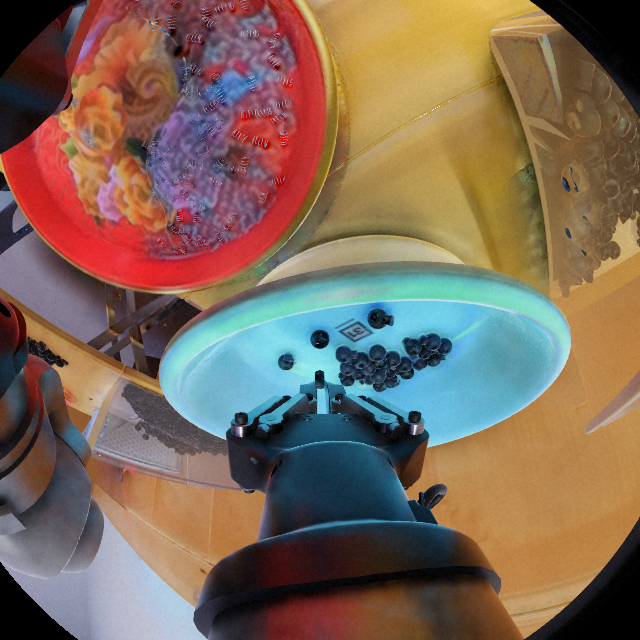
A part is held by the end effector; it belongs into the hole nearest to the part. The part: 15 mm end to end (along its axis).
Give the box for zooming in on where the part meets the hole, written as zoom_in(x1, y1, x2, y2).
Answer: zoom_in(280, 330, 380, 430)
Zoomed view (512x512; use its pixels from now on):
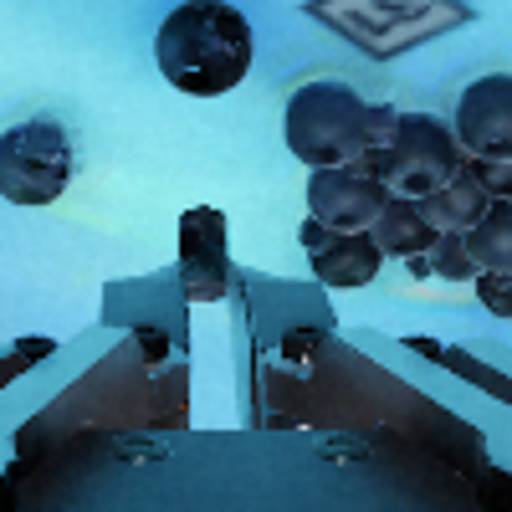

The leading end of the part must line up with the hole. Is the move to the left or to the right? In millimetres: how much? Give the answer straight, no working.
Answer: 0 mm

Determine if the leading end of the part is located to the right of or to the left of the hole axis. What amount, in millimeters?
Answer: 0 mm

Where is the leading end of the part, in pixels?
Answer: (202, 207)

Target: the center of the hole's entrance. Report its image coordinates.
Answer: (204, 80)

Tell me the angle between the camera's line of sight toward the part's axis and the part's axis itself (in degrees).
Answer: 63°

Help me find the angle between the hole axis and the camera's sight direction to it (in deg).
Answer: 58°

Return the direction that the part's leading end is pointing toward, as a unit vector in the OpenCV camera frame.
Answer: [-0.02, -0.80, 0.60]

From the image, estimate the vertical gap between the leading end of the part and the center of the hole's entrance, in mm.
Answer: 26 mm

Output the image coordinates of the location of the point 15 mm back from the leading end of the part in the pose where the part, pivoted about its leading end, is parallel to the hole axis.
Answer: (202, 289)

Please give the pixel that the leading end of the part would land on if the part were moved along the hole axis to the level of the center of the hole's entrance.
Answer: (202, 75)
